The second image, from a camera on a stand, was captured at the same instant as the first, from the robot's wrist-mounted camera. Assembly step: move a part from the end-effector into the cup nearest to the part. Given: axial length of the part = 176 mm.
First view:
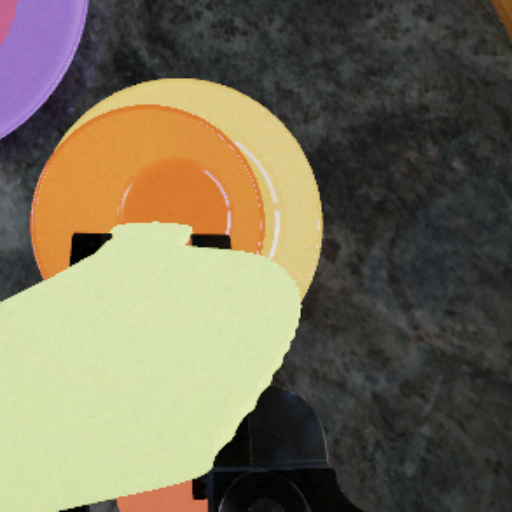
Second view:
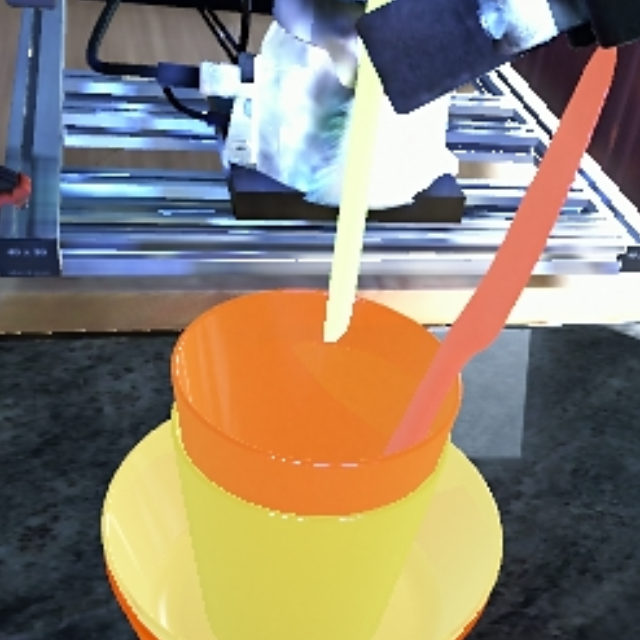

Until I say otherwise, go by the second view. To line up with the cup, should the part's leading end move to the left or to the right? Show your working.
Leading end at x=332, y=338, cup at x=321, y=368
Gap along the axis ≈ 6.9 mm
Pushed straight in, it lands at x=330, y=359
Its miss has a component of 7.9 px to the right
Scale that way ≈ 3.78 px/mm
Offset = 7.9 / 3.78 = 2.1 mm
=> left

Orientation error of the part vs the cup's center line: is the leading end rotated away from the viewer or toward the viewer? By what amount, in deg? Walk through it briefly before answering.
Leading end at x=332, y=338
50 mm back along its center line: x=356, y=149
If it were straight, that would be at x=352, y=159
The difference has a component of 11.5 px away from the viewer
At about 1.79 px/mm, that's 11.5 / 1.79 = 6.4 mm
Its rear end leans asin(6.4 / 50) = 7° that way, so its leading end points toward the viewer
=> toward, 7°

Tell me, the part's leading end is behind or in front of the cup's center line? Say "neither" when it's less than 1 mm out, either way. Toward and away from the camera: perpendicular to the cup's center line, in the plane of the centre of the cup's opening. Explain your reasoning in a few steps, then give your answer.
Leading end at x=332, y=338, cup at x=321, y=368
Gap along the axis ≈ 6.9 mm
Pushed straight in, it lands at x=330, y=359
Its miss has a component of 9.5 px away from the viewer
Scale that way ≈ 2.21 px/mm
Offset = 9.5 / 2.21 = 4.3 mm
=> behind
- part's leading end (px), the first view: x=155, y=227
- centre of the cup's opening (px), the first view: x=144, y=221
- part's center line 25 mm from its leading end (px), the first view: x=152, y=231
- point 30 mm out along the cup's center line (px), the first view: x=125, y=224
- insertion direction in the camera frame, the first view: [0.12, 0.13, 0.98]
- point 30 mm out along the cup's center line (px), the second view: x=331, y=269
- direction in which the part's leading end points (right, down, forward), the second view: [-0.17, 0.83, 0.54]
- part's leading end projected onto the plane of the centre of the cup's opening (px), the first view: x=158, y=226

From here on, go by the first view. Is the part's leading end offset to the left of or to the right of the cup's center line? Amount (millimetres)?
right, 4.5 mm
